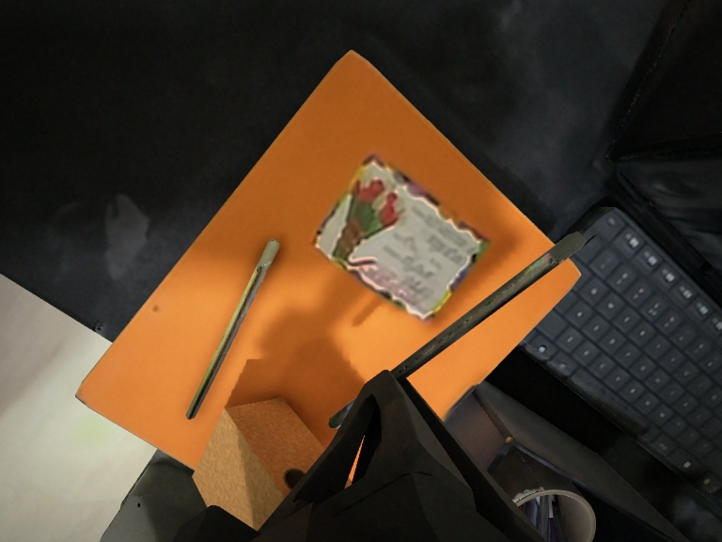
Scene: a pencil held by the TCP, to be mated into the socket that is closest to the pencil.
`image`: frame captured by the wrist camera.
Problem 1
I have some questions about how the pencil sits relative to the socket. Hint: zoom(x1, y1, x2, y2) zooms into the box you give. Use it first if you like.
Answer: zoom(250, 370, 410, 530)
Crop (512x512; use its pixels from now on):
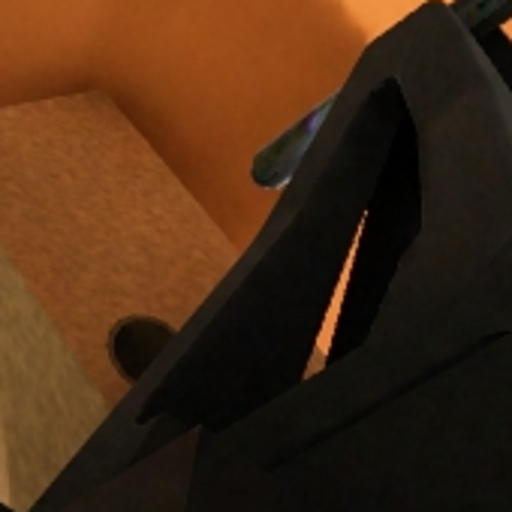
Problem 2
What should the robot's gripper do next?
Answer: Tilt the pencil's back end 21.3° to the left and 5.5° away from the viewer, pivoting on its leading end. Move the pencil 5 mm toward the viewer. Then slide it straight in.
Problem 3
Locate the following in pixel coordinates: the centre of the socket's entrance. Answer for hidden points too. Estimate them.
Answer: (151, 353)
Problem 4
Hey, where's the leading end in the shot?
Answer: (258, 176)
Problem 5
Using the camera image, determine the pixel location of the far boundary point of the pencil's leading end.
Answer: (264, 166)
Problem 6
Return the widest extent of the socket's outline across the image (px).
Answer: 81 px
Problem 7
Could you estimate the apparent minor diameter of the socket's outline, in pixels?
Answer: 61 px
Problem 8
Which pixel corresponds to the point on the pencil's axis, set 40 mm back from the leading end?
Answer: (458, 26)
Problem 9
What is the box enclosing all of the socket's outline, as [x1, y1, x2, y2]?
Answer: [113, 320, 187, 389]
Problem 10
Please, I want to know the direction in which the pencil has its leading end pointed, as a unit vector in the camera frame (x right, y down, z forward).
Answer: [-0.72, 0.64, 0.27]
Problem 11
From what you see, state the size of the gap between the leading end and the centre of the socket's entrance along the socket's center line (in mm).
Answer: 31 mm
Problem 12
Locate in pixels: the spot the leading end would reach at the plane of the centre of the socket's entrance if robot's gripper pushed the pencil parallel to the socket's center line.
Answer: (172, 339)
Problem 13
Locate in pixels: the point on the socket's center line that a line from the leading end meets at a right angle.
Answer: (239, 187)
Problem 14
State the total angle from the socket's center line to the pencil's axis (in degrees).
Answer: 21.9°
